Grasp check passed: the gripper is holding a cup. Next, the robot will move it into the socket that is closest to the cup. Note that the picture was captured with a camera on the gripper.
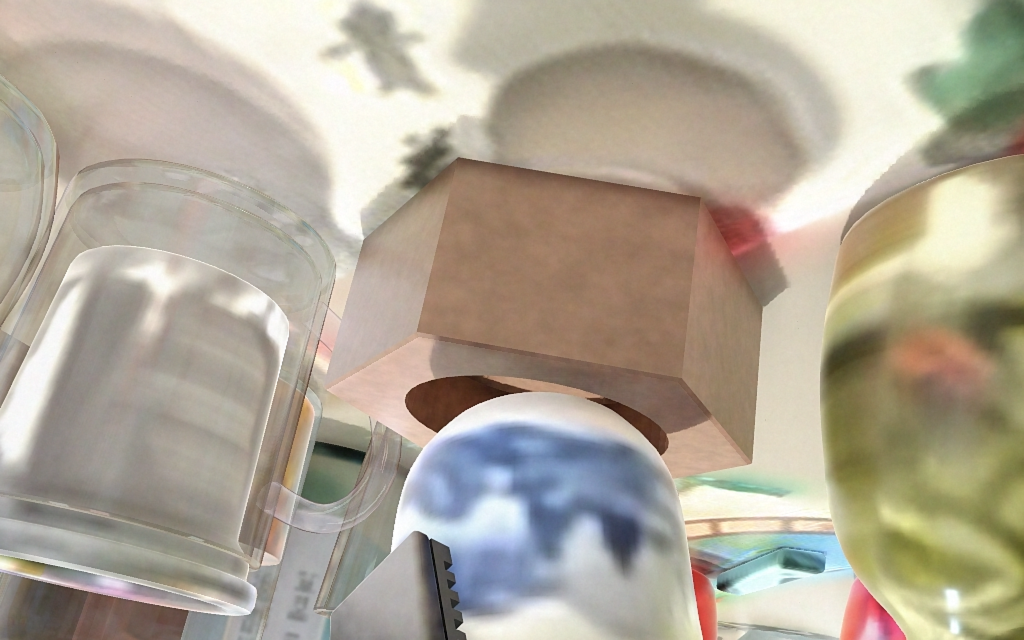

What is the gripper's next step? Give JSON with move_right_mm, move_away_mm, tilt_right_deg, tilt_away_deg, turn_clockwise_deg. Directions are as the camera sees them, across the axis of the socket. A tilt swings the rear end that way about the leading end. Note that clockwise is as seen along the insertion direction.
{"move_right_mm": -1.5, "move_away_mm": 14.1, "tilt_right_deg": -8, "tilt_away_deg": 17, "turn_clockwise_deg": 0}
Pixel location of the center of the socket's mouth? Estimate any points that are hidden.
[535, 427]
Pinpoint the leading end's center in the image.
[539, 443]
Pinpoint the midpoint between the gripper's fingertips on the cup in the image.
[415, 595]
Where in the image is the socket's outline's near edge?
[542, 381]
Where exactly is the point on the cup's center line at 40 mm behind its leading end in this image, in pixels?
[539, 624]
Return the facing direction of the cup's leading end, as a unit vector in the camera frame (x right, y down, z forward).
[0.02, -0.76, 0.65]
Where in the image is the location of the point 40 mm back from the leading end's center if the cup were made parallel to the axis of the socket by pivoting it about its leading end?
[506, 635]
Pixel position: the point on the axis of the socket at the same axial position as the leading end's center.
[529, 460]
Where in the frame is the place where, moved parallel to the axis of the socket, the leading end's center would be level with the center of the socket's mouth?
[544, 409]
